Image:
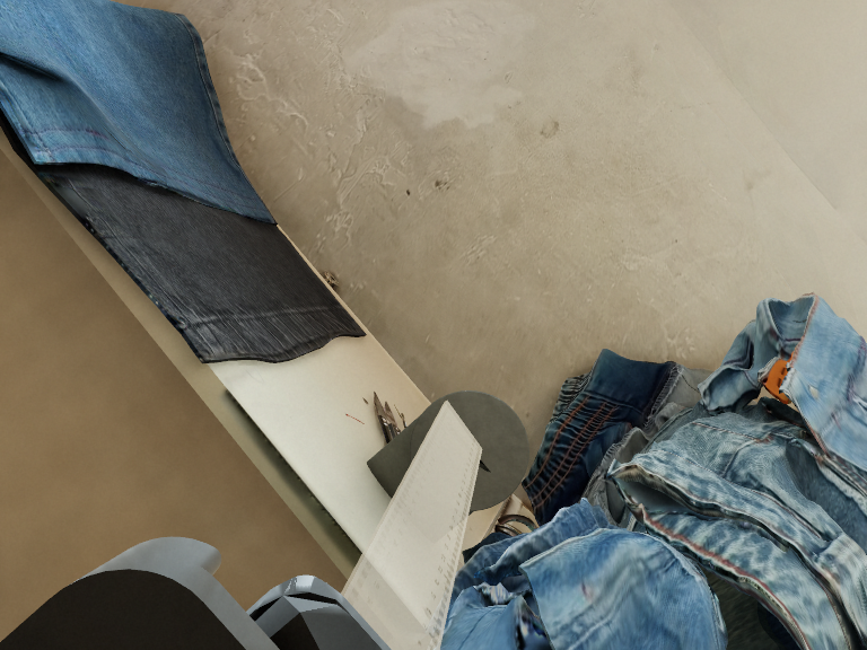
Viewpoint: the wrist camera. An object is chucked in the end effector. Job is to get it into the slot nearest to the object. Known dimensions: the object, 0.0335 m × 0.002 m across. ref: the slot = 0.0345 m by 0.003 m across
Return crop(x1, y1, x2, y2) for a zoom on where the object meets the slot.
crop(380, 320, 560, 500)
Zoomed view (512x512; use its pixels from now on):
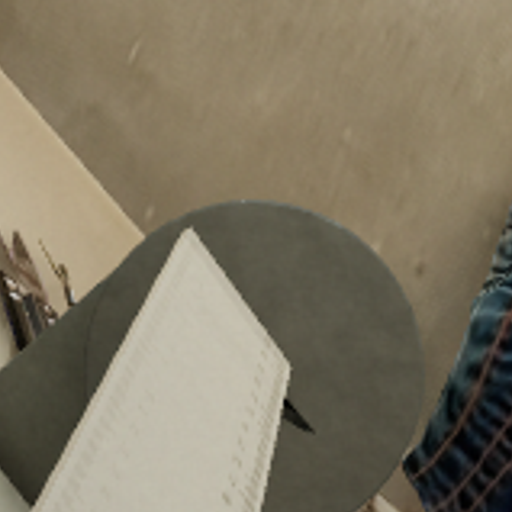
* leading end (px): (236, 299)
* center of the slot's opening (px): (253, 371)
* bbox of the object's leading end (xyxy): [184, 231, 290, 366]
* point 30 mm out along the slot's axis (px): (253, 383)
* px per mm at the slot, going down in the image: 5.0
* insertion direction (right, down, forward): [0.04, 0.08, 1.00]
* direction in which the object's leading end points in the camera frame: [0.11, -0.09, 0.99]
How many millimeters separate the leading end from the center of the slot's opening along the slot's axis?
Hard to tell from nearly end-on: probably 1 to 48 mm. A side view would settle it.
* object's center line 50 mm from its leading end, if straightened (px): (235, 312)
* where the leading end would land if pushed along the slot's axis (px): (236, 296)
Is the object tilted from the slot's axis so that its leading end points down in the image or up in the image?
up
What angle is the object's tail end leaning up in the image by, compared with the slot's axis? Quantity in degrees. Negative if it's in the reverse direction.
-9.6
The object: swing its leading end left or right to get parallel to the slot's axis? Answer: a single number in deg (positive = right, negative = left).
-4.2
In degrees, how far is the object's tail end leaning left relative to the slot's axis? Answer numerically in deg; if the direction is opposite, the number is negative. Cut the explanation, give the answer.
4.2
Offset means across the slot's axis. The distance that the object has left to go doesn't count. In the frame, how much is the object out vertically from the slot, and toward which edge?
15.0 mm, toward the top edge
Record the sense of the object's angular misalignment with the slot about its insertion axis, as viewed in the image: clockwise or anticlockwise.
clockwise
